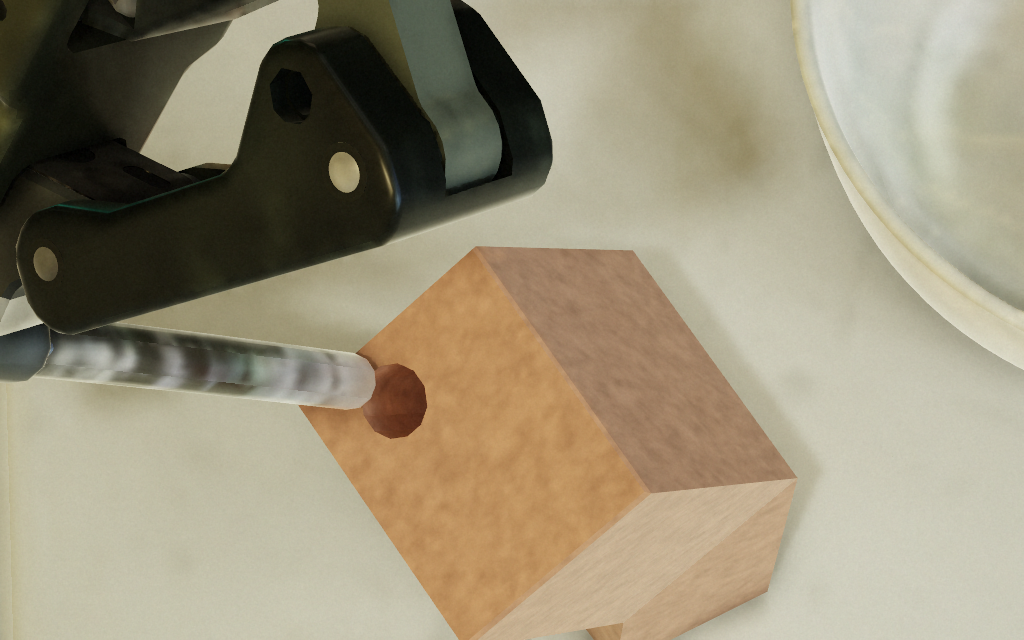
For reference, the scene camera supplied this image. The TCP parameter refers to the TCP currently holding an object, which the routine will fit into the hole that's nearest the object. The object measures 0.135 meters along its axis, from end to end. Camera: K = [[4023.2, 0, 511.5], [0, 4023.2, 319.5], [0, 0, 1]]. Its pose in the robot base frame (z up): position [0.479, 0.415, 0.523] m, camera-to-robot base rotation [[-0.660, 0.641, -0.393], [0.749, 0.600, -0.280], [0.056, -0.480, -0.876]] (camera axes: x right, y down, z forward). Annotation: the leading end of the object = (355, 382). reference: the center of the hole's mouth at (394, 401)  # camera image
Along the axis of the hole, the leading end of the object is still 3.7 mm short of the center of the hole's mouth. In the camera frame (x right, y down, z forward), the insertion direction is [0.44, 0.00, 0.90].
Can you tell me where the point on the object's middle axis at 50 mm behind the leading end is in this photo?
(167, 361)

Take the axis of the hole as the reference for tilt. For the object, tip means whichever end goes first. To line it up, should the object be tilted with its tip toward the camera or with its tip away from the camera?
Tilt it 2° with its tip away from the camera.

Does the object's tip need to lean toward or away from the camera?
It needs to lean away from the camera.

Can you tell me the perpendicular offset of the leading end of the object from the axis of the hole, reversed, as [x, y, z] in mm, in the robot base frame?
[-0.1, 5.3, 0.6]

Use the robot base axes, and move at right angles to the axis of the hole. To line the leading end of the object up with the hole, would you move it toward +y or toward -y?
+y

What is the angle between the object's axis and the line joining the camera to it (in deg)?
31°

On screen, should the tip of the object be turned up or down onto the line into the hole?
up

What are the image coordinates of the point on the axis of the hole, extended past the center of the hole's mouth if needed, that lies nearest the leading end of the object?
(382, 401)

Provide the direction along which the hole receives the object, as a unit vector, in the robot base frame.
[-0.65, 0.08, -0.76]

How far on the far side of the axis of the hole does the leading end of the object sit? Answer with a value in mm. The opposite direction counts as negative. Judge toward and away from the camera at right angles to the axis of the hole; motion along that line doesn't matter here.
4.4

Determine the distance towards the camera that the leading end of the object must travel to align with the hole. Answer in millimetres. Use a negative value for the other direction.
4.4

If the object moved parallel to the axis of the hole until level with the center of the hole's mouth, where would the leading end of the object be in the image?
(366, 381)

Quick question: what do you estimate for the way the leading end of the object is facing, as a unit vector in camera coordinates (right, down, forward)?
[0.48, 0.07, 0.88]

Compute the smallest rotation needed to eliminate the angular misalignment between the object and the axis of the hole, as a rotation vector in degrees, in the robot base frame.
[-3, 2, 3]
